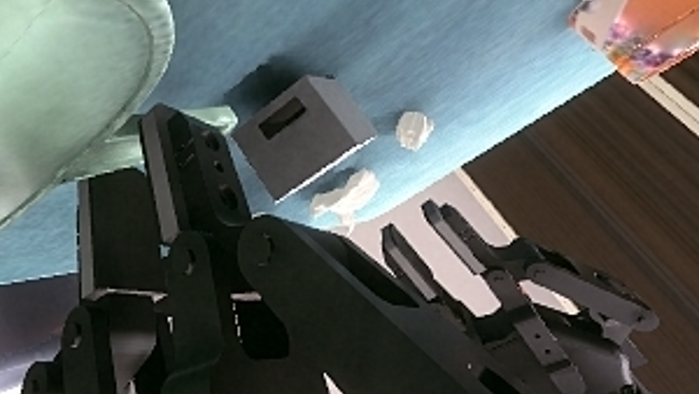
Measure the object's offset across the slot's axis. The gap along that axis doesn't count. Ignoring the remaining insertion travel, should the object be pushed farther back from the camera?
No.
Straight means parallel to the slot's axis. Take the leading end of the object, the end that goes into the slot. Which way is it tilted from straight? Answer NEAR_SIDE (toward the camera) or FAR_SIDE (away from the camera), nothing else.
NEAR_SIDE
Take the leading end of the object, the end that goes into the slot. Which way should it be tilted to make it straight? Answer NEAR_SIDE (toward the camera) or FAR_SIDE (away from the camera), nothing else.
FAR_SIDE
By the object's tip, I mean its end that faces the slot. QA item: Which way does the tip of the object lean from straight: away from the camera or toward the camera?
The tip leans 3° toward the camera.
